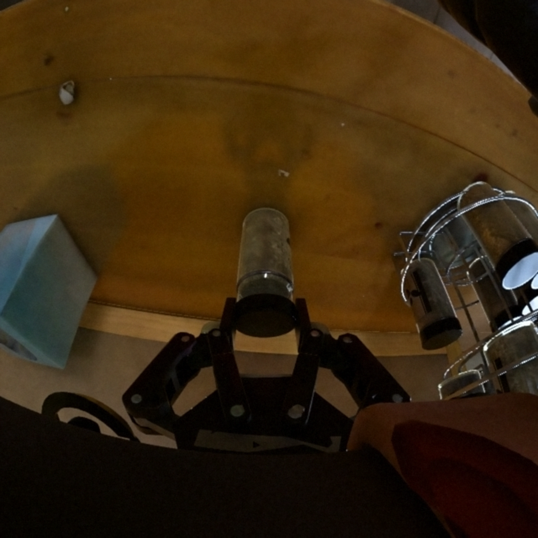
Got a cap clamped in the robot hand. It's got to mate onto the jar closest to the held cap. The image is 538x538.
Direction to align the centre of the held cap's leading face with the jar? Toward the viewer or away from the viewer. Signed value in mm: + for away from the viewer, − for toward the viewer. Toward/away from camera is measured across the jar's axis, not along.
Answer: -2.4
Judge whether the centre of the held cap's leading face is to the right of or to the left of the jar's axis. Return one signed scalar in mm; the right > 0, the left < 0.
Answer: 0.0
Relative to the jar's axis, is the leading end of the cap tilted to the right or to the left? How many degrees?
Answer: 1.4° left
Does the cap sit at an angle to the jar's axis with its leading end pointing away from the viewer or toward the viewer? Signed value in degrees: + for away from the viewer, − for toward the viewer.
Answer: -3.5
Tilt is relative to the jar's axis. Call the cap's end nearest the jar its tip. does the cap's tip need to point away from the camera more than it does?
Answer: yes
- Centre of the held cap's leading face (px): (264, 310)
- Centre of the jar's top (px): (264, 303)
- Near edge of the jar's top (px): (265, 285)
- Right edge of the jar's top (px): (292, 303)
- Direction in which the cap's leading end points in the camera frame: [-0.02, -0.79, 0.61]
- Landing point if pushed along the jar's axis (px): (264, 304)
